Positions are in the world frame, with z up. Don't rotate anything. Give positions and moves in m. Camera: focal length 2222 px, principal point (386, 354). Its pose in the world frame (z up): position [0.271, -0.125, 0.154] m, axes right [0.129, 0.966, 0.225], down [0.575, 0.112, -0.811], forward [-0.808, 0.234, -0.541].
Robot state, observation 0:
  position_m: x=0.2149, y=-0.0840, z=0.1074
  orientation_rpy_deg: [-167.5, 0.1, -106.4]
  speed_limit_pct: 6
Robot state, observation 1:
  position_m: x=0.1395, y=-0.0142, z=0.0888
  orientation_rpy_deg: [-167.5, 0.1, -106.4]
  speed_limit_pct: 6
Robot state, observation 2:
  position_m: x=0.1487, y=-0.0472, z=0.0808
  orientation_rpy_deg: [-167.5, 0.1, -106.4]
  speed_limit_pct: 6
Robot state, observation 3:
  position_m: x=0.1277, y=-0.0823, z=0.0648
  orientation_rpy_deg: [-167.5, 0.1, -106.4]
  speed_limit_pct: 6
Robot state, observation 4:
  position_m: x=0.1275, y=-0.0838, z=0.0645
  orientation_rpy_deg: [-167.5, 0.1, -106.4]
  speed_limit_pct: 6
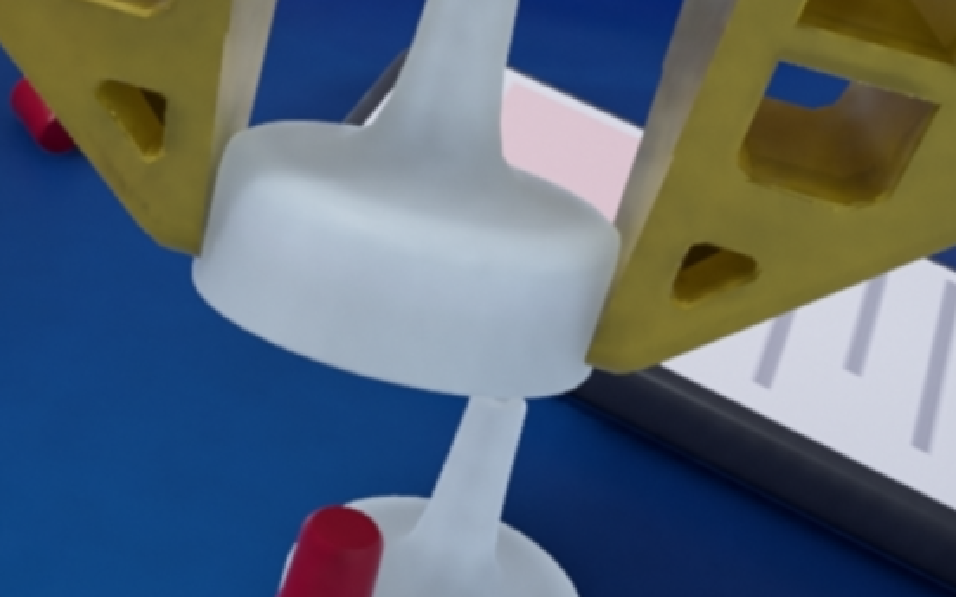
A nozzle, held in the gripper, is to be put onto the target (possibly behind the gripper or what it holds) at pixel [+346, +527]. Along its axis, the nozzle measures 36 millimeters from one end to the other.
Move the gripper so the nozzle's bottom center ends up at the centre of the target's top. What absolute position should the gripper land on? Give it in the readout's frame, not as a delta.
x=0.1262, y=-0.0824, z=0.0423
